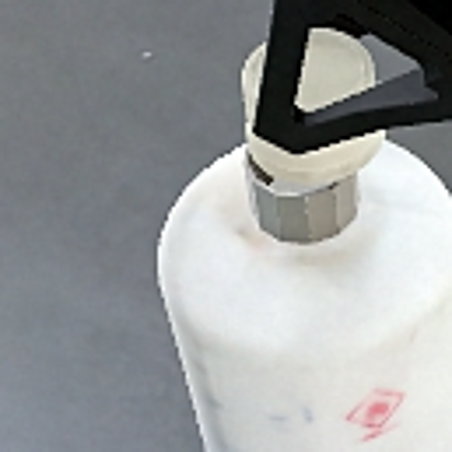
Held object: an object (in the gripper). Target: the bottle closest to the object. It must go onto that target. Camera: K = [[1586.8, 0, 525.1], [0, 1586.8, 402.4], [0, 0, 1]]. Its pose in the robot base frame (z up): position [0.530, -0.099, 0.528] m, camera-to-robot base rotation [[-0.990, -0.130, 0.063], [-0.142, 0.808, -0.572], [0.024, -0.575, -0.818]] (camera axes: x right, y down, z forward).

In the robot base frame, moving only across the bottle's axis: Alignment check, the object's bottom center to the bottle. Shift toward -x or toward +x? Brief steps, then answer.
Move to the right ≈ -5.8 mm, along [-0.95, -0.31, 0.00]
Move away from the viewer ≈ -5.0 mm, along [0.31, -0.95, 0.00]
x: -5.8 × -0.95 + -5.0 × 0.31 = 4.0 mm
Answer: +x
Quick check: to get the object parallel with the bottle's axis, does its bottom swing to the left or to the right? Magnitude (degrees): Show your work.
Bottom at [317, 136]
20 mm back along its center line: [310, 84]
If it were straight, that would be at [311, 85]
The difference has a component of 1.2 px to the left
At about 3.6 px/mm, that's 1.2 / 3.6 = 0.3 mm
Its top leans asin(0.3 / 20) = 1° that way, so its bottom points to the right
Answer: 1 degree left
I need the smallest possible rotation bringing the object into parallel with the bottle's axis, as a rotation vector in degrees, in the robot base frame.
[-1, -1, 0]
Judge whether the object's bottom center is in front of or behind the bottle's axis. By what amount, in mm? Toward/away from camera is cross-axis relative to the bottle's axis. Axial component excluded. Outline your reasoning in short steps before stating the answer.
Bottom at [317, 136], bottle at [299, 155]
Gap along the axis ≈ 2.2 mm
Pushed straight on, it lands at [318, 141]
Its miss has a component of 12.4 px away from the viewer
Scale that way ≈ 2.5 px/mm
Offset = 12.4 / 2.5 = 5.0 mm
Answer: 5.0 mm behind
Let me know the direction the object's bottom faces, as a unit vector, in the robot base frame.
[-0.02, 0.01, -1.00]
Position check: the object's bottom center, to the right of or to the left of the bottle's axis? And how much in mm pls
5.8 mm right
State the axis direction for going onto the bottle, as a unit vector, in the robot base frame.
[0.00, 0.00, -1.00]
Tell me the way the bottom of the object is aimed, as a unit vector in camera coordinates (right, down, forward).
[-0.01, 0.59, 0.81]
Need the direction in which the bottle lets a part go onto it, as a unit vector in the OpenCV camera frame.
[-0.02, 0.58, 0.82]
